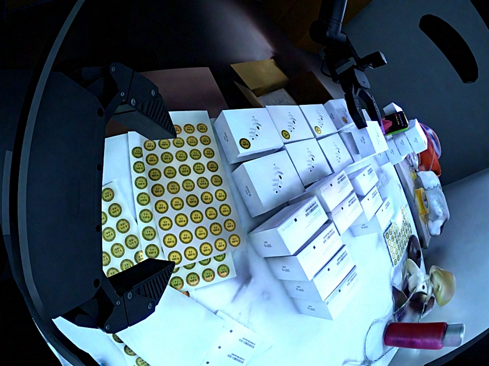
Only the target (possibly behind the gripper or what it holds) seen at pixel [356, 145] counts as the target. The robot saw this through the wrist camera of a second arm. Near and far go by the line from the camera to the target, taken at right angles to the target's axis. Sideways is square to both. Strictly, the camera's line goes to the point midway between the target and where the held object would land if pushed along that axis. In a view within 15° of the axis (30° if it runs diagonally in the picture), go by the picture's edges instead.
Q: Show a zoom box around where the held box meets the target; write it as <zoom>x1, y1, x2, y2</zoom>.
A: <zoom>320, 90, 420, 190</zoom>
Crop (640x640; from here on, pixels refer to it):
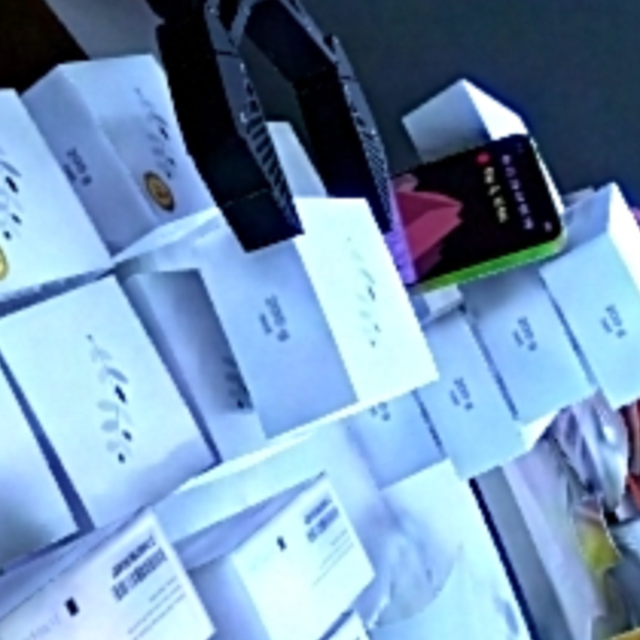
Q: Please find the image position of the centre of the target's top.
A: (233, 356)
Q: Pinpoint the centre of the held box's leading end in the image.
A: (279, 332)
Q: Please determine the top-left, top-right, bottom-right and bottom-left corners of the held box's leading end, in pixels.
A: (187, 244), (286, 238), (357, 411), (267, 441)
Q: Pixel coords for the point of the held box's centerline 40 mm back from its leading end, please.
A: (352, 297)
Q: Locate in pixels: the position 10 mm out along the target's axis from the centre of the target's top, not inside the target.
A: (250, 346)
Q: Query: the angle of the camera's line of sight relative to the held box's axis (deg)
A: 65°
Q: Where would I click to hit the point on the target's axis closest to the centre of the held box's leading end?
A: (272, 334)
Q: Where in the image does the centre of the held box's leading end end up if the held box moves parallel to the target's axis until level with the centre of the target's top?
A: (240, 354)
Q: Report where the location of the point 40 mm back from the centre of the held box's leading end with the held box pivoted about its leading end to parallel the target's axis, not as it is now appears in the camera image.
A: (349, 291)
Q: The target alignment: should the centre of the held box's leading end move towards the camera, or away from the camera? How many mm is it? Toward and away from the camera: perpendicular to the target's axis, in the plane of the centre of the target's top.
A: Can't tell exactly from this view: probably between 19.0 mm towards and 5.0 mm towards. I'd look again from closer, or from another side.
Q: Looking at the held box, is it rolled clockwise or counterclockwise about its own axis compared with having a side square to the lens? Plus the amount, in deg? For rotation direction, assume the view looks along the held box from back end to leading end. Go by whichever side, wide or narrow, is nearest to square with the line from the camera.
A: Clockwise, 6°
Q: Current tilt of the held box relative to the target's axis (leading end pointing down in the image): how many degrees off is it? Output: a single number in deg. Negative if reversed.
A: -4
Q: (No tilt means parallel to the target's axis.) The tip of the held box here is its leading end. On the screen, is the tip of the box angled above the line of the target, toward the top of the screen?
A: Yes
